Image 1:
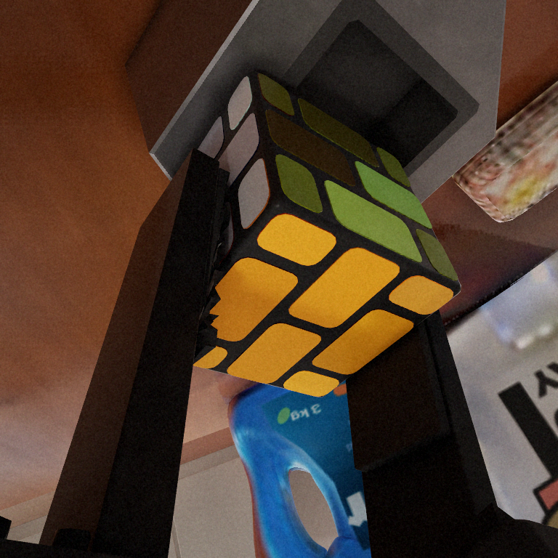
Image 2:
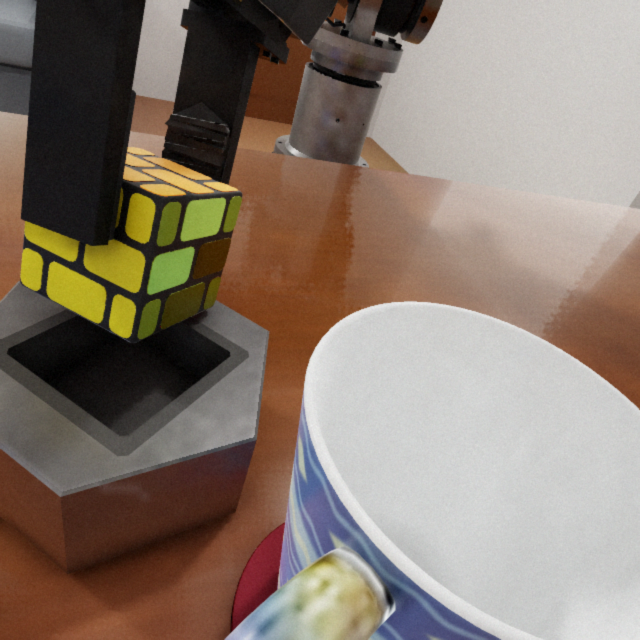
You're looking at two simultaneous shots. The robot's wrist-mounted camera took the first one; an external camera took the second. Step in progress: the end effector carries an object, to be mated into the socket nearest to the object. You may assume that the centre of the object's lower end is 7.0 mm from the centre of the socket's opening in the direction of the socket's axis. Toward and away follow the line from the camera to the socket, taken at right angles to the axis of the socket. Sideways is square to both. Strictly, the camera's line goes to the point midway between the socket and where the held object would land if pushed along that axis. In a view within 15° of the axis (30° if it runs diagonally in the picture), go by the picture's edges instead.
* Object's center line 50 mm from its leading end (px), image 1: (303, 315)

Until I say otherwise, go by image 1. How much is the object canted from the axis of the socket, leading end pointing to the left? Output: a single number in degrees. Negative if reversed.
-7

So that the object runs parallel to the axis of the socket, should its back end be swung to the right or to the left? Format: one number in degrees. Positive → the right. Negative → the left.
+7
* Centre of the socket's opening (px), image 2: (127, 352)
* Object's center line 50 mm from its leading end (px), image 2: (147, 175)

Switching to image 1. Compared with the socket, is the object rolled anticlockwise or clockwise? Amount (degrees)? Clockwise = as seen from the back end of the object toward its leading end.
Anticlockwise, 5°
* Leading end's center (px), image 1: (276, 185)
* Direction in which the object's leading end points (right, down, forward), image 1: [-0.13, -0.73, 0.67]
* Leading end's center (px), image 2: (125, 297)
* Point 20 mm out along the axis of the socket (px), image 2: (129, 310)
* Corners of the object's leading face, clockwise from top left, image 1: (250, 63), (400, 158), (294, 268), (155, 212)
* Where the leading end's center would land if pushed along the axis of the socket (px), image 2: (124, 310)
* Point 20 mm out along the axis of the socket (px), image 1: (373, 187)
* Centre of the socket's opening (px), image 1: (346, 144)
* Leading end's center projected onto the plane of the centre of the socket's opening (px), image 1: (269, 170)
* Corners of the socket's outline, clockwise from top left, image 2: (2, 351), (130, 290), (233, 354), (123, 439)

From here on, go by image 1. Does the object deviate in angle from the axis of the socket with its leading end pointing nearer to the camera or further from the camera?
Further

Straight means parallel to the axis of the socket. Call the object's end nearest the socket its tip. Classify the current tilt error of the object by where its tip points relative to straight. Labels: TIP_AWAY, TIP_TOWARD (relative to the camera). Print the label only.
TIP_AWAY

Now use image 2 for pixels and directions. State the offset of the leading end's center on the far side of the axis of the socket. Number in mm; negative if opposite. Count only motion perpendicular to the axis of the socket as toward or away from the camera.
+25.3

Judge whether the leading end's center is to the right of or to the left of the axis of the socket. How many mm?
Left, 1.5 mm

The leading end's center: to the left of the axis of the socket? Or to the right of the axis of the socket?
Left
